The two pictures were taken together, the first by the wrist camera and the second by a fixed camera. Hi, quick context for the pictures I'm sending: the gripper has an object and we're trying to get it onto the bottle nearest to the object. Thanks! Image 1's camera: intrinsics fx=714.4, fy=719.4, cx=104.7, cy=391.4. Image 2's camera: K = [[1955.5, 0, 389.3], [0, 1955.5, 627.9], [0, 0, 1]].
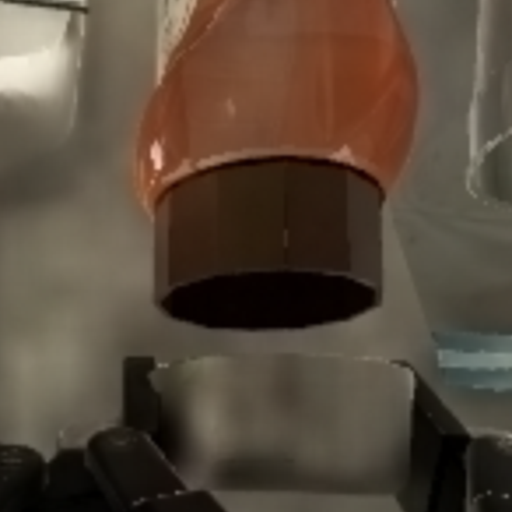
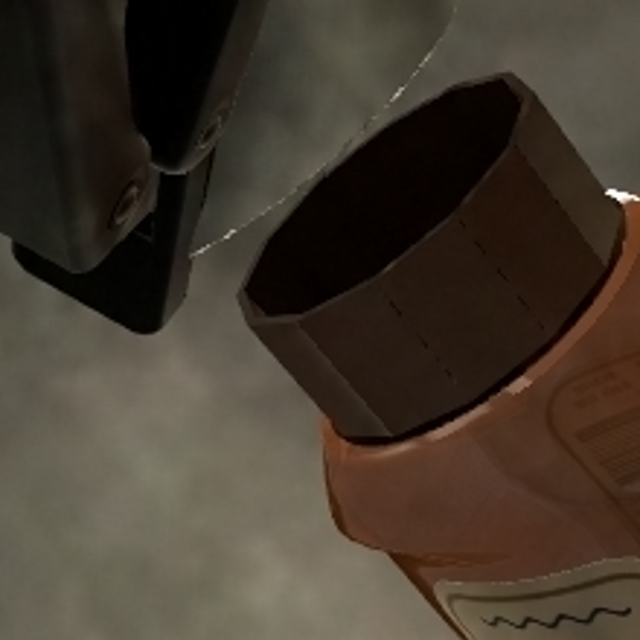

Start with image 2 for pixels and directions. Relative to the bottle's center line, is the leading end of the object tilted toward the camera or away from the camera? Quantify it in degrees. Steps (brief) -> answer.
Leading end at x=287, y=122
10 mm back along its center line: x=236, y=59
If it were straight, that would be at x=237, y=59
The difference has a component of 0.3 px away from the camera
At about 1.84 px/mm, that's 0.3 / 1.84 = 0.2 mm
Its rear end leans asin(0.2 / 10) = 1° that way, so its leading end points toward the camera
So: 1° toward
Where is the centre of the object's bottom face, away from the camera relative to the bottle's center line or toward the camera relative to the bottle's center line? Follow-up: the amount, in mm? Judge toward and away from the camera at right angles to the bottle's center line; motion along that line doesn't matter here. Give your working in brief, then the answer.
Image 2: leading end at x=287, y=122, bottle at x=379, y=195
Image 1: leading end at x=275, y=377, bottle at x=264, y=305
Let g be the gap along the axis, d the offset away from image 2's camera, and s the offset to the right in image 2
s ≈ -3.3 mm
In image 2 it looks 14.3 mm out along the axis: 0.95 g + 0.31 d = 14.3
In image 1 it looks 2.2 mm across the axis (right is positive): -0.79 d - 0.62 s = 2.2
Solving: g = 15.1 mm, d = -0.2 mm
So: 0.2 mm toward
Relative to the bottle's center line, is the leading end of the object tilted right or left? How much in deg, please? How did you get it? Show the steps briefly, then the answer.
Leading end at x=287, y=122
10 mm back along its center line: x=236, y=59
If it were straight, that would be at x=237, y=59
The difference has a component of 0.0 px left
At about 8.16 px/mm, that's 0.0 / 8.16 = 0.0 mm
Its rear end leans asin(0.0 / 10) = 0° that way
So: 0°
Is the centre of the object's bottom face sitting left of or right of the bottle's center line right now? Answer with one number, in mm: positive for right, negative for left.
-3.3
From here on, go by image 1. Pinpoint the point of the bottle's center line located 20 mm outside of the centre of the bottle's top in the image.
x=265, y=398
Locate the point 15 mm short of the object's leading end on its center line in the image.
x=275, y=448
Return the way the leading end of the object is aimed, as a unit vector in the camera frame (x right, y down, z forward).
[0.04, -0.99, 0.14]
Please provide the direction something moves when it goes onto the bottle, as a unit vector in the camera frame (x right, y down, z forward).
[0.03, -0.99, 0.15]
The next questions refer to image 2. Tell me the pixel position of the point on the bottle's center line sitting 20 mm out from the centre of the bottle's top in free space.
x=282, y=74
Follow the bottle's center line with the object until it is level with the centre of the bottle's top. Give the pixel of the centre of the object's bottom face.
x=360, y=211
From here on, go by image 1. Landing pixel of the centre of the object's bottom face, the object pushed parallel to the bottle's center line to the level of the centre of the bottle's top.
x=275, y=307
